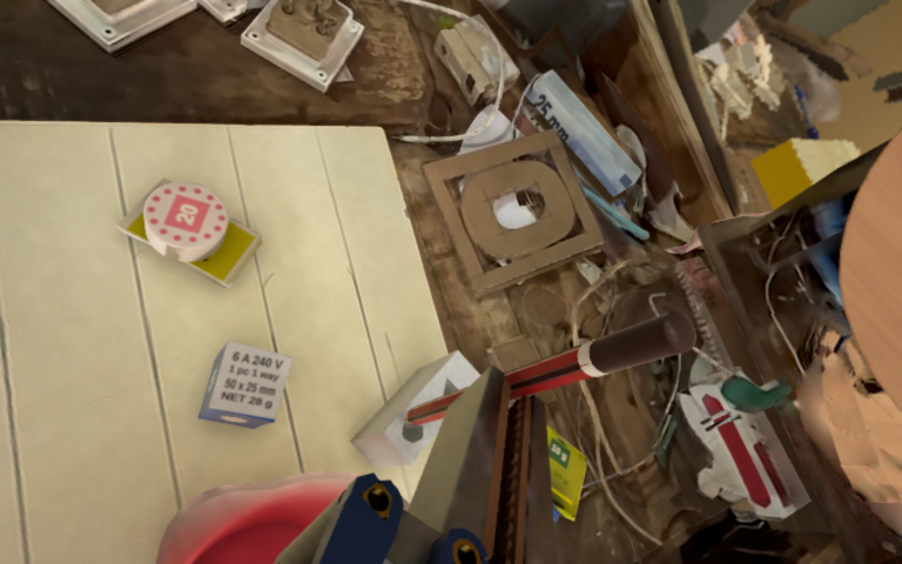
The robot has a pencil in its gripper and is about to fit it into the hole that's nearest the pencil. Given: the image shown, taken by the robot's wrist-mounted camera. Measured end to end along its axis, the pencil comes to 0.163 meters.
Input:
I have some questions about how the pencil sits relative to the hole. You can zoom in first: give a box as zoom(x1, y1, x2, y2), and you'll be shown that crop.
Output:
zoom(370, 360, 490, 480)
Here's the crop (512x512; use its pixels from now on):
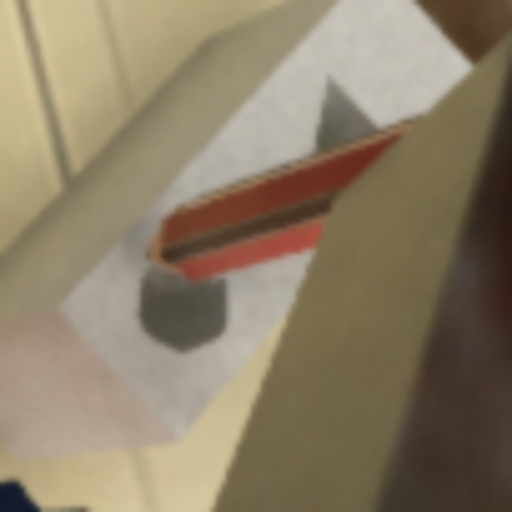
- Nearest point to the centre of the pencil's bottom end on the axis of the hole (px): (187, 299)
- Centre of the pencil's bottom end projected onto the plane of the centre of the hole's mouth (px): (144, 256)
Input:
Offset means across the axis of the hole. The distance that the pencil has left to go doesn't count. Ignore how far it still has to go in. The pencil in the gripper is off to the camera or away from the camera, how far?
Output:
To the camera, 3.3 mm.
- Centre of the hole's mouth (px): (184, 300)
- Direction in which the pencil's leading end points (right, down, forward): [-0.39, 0.33, 0.86]
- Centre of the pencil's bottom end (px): (147, 255)
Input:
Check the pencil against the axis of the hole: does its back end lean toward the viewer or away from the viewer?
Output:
Toward
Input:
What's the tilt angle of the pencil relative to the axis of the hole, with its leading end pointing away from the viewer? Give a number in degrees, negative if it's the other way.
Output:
4
